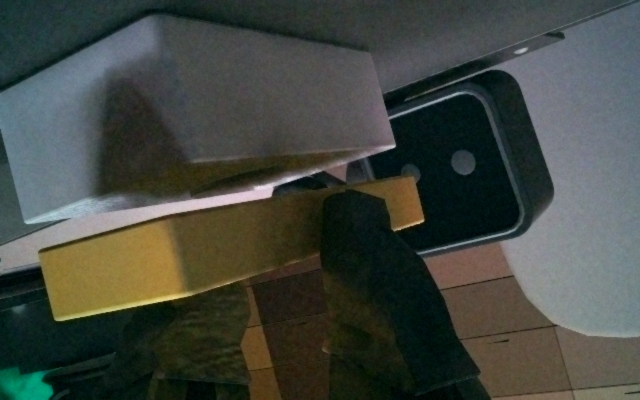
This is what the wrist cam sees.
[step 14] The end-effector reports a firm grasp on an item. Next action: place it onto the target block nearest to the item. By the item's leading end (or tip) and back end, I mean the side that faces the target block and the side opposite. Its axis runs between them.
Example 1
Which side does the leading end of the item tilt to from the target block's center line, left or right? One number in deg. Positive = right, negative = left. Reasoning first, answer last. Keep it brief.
Leading end at (261, 201)
10 mm back along its center line: (274, 258)
If it were straight, that would be at (276, 258)
The difference has a component of 2.0 px left
At about 5.92 px/mm, that's 2.0 / 5.92 = 0.3 mm
Its back end leans asin(0.3 / 10) = 2° that way, so its leading end points right
Final answer: 2
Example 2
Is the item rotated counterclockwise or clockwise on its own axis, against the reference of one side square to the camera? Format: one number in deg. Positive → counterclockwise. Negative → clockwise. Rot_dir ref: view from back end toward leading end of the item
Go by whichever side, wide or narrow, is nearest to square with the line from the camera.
35
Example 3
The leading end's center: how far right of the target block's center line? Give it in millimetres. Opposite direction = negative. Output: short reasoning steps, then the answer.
Leading end at (261, 201), target block at (241, 185)
Gap along the axis ≈ 4.4 mm
Pushed straight on, it lands at (254, 176)
Its miss has a component of 14.8 px right
Scale that way ≈ 5.66 px/mm
Offset = 14.8 / 5.66 = 2.6 mm
Final answer: 2.6
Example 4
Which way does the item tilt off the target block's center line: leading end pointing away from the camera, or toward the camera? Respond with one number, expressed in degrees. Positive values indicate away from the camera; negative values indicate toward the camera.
-1
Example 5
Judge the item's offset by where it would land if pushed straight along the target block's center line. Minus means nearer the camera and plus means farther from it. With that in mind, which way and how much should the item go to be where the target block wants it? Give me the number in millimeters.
+10.9 mm
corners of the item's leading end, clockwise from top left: (30, 247), (167, 209), (414, 170), (311, 196)
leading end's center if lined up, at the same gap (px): (247, 208)
